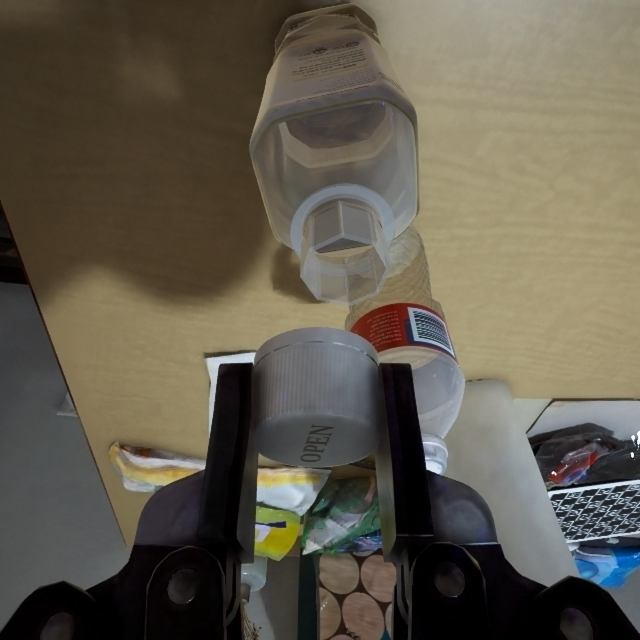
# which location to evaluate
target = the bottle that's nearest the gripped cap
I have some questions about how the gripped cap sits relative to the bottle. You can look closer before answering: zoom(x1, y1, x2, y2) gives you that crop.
zoom(150, 200, 460, 510)
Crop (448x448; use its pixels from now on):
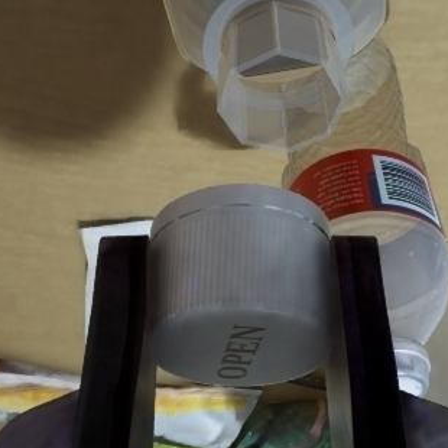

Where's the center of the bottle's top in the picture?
(283, 104)

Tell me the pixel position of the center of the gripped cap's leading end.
(240, 236)

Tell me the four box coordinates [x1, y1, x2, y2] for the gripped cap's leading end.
[150, 183, 330, 280]

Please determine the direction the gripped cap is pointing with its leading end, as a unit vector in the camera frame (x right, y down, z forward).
[0.00, -0.79, 0.61]

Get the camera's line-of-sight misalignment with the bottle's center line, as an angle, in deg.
37°

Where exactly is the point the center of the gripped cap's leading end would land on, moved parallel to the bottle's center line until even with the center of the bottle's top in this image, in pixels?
(240, 134)

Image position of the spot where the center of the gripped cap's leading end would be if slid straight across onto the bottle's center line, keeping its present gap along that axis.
(291, 205)

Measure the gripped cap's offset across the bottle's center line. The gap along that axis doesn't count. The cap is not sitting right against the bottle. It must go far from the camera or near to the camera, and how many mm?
Near to the camera, by 7.3 mm.

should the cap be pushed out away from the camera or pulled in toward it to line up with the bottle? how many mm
pulled in toward the camera, 7.3 mm

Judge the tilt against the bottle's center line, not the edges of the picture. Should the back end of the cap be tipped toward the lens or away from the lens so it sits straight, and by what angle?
Toward the lens, 9°

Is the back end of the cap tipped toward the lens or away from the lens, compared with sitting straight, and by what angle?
Away from the lens, 9°

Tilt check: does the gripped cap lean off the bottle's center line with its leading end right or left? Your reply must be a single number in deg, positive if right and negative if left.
1

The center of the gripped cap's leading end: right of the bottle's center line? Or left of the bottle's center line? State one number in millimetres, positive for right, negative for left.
-8.8
